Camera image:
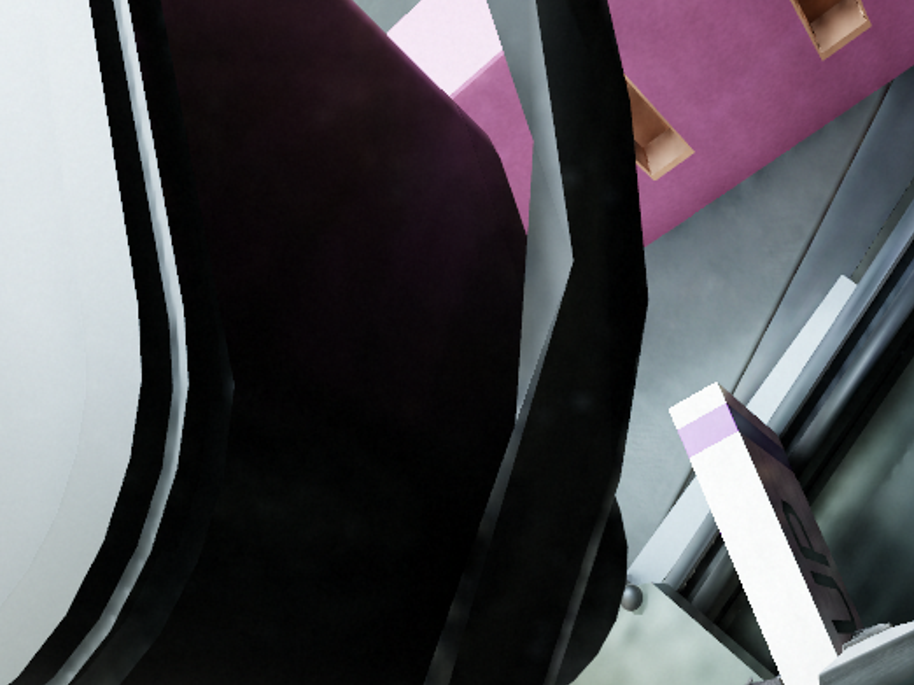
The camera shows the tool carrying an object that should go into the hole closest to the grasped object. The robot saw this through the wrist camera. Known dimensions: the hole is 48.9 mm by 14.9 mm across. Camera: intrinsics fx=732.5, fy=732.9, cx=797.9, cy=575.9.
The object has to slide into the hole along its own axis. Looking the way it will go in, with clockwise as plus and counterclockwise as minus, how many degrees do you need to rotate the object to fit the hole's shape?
-7.5°
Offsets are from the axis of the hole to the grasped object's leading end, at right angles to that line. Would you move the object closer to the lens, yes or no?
Yes
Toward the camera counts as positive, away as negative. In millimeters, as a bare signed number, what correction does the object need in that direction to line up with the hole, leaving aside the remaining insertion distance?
7
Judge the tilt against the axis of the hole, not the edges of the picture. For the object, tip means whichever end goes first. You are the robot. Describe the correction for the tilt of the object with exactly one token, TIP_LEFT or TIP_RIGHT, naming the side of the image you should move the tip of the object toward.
TIP_RIGHT
